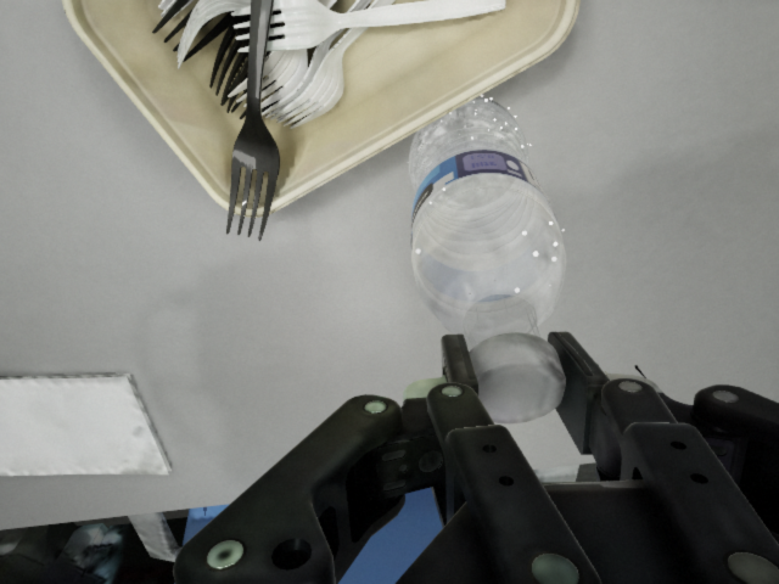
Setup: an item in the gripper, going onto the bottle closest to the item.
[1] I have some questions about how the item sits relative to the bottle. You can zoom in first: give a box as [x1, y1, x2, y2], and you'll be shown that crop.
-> [440, 280, 580, 420]
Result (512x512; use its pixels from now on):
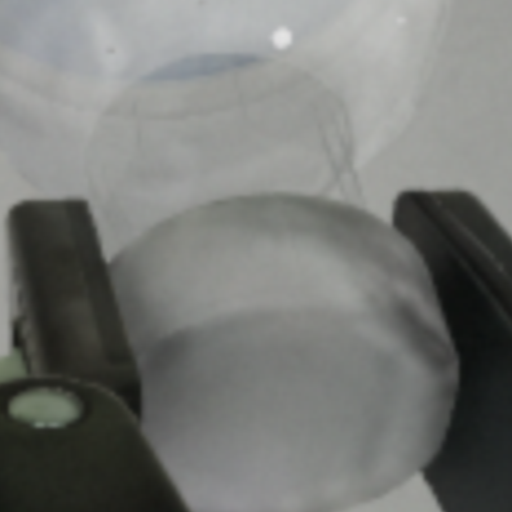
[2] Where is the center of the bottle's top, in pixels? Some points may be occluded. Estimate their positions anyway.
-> (231, 225)
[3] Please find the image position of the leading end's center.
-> (252, 310)
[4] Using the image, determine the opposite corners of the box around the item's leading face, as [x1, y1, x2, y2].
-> [79, 186, 429, 420]
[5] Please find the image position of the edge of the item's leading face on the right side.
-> (429, 278)
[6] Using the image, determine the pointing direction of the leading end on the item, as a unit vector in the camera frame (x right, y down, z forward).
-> [0.00, -0.65, 0.76]
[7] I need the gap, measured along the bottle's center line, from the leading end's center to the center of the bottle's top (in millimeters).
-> 9.1
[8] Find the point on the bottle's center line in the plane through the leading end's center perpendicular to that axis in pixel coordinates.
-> (245, 293)
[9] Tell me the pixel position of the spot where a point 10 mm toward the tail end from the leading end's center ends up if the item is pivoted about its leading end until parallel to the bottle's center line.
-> (269, 393)
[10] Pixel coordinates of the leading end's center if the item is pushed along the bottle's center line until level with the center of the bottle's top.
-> (238, 241)
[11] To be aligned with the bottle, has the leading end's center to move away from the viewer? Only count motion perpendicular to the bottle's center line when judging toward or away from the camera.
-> no
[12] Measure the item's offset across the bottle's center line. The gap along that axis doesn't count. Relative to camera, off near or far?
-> Far
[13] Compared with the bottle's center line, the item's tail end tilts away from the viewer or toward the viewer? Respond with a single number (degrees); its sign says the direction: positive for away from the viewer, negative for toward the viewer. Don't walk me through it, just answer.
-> 7
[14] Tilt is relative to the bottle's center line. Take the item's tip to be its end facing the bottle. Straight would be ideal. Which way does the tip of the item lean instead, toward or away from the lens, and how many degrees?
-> Toward the lens, 7°
